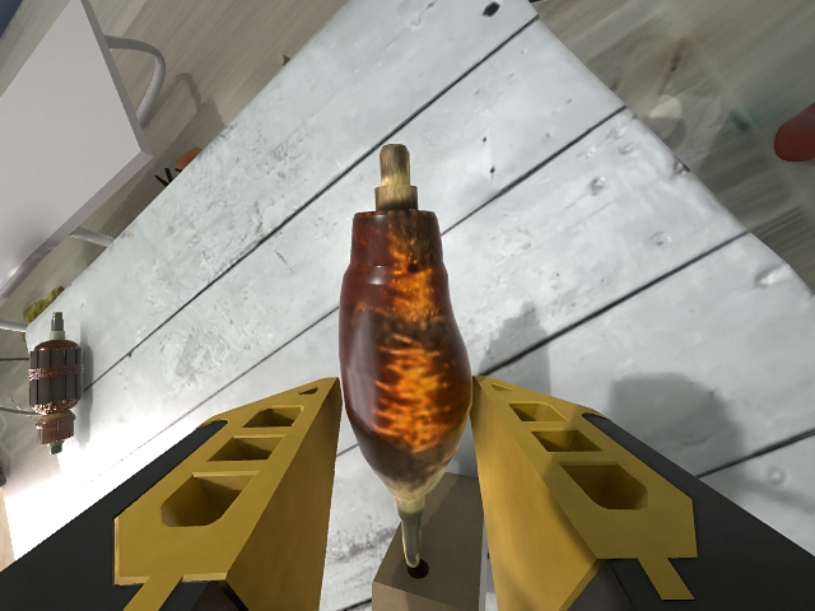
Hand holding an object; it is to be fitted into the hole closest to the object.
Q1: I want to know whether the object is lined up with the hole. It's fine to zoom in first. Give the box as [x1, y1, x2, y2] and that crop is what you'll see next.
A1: [350, 481, 480, 611]
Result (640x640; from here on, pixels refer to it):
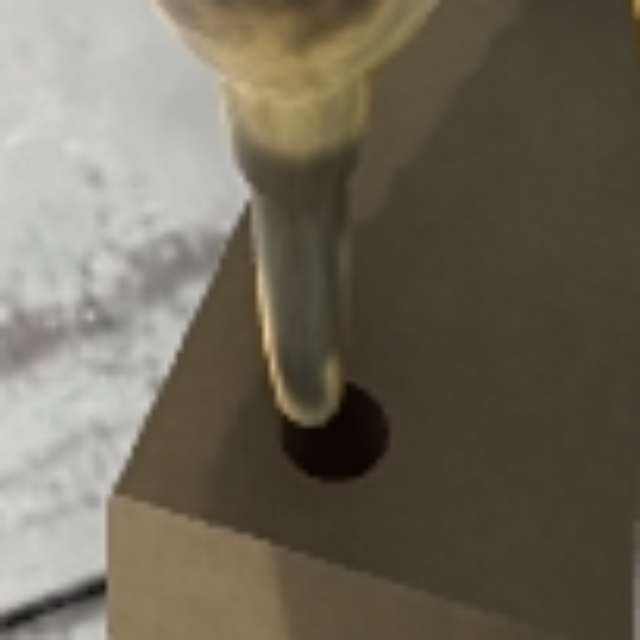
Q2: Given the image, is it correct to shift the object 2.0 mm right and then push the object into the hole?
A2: No. Swing the object's tail end 19.5 deg away from the camera, pivoting on its leading end. Then make that move, and guide it straight in.
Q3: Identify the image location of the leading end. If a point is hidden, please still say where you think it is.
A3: (309, 390)
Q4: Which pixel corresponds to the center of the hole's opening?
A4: (334, 429)
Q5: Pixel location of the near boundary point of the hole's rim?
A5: (335, 482)
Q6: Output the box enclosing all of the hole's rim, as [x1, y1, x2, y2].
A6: [279, 381, 389, 482]
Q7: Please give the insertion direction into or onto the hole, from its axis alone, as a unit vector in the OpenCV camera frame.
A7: [0.01, 1.00, -0.06]
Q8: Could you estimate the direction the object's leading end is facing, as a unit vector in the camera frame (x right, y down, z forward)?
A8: [0.05, 0.96, 0.28]
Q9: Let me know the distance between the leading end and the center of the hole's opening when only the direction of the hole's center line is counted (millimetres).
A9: 3.3
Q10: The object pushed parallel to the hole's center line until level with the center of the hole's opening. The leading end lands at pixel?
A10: (310, 432)
